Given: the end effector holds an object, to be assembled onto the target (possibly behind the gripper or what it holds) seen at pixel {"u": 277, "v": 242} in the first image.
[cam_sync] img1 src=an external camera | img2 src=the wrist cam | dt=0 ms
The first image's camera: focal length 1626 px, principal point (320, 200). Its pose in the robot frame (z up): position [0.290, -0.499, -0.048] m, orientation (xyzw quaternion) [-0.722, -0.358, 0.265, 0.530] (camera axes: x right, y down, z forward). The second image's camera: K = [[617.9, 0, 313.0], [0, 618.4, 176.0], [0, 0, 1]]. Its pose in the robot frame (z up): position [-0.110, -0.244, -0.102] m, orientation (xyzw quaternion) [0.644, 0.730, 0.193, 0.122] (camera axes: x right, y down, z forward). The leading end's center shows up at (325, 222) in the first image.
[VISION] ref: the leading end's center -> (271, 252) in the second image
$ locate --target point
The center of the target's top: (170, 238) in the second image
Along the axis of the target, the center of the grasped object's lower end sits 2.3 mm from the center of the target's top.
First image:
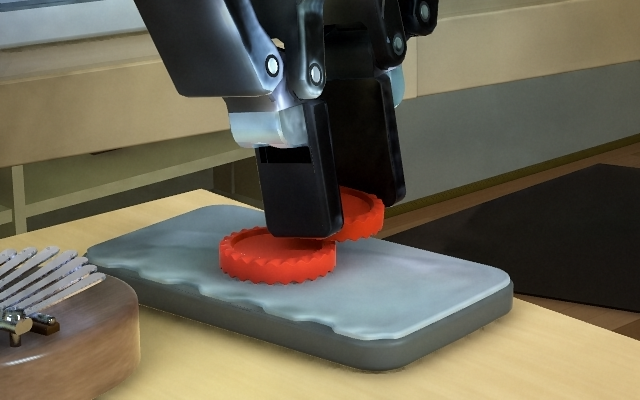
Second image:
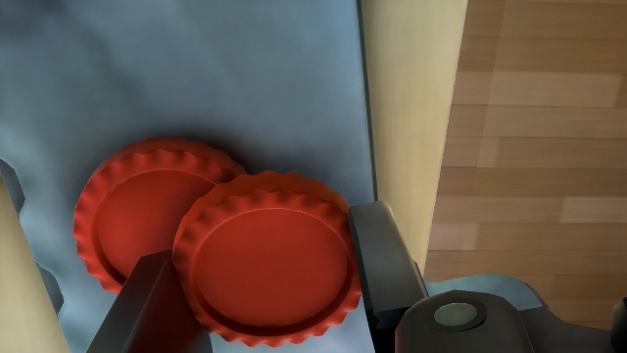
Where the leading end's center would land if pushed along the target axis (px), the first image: (325, 230)
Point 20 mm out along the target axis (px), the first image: (276, 172)
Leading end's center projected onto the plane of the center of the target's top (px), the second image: (271, 244)
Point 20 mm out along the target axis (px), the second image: (150, 314)
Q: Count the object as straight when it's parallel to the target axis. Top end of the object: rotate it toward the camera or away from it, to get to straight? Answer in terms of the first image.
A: Away
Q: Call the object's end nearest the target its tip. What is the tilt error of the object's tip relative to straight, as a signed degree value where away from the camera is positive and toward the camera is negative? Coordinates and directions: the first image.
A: +2.1°
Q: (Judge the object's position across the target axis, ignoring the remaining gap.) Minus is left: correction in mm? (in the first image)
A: -13.4 mm
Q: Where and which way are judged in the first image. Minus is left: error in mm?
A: 13.4 mm
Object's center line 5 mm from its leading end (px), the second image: (272, 271)
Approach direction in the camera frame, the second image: [-0.07, -0.44, 0.90]
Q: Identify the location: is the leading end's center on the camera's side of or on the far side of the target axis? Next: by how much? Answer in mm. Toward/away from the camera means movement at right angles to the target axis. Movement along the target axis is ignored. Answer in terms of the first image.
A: 10.4 mm to the far side
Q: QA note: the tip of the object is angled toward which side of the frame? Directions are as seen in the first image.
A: Left
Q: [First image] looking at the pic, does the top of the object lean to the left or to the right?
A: right
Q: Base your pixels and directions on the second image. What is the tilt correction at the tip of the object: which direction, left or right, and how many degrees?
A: Right, 2.0°
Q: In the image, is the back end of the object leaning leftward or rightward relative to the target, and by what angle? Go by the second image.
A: Rightward, 2.0°
